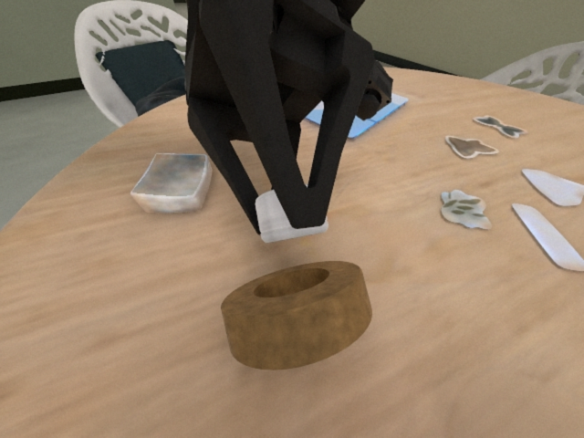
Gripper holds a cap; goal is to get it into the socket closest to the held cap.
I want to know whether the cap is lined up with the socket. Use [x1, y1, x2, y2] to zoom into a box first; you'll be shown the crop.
[250, 190, 410, 350]
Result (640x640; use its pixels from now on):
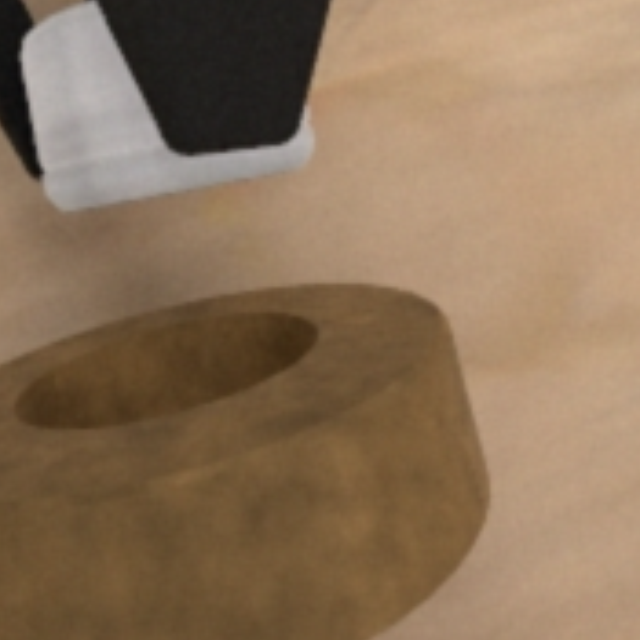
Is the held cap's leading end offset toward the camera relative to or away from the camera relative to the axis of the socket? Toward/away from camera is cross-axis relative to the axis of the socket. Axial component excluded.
Away
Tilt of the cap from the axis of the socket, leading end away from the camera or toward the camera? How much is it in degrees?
Toward, 3 degrees
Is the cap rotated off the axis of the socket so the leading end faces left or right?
Left
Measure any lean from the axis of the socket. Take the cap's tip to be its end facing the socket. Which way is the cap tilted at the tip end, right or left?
Left
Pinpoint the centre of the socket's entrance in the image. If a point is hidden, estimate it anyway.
(166, 362)
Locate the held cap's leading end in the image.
(183, 190)
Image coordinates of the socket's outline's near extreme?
(171, 414)
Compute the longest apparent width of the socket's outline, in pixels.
315 px
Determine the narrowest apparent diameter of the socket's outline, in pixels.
86 px
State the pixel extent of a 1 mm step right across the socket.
8.9
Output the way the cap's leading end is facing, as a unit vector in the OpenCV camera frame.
[0.18, 0.98, -0.09]
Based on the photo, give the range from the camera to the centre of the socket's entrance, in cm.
9.0 cm
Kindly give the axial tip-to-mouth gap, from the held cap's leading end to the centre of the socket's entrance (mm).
18.1 mm
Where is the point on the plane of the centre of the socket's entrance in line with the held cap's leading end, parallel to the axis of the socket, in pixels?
(220, 338)
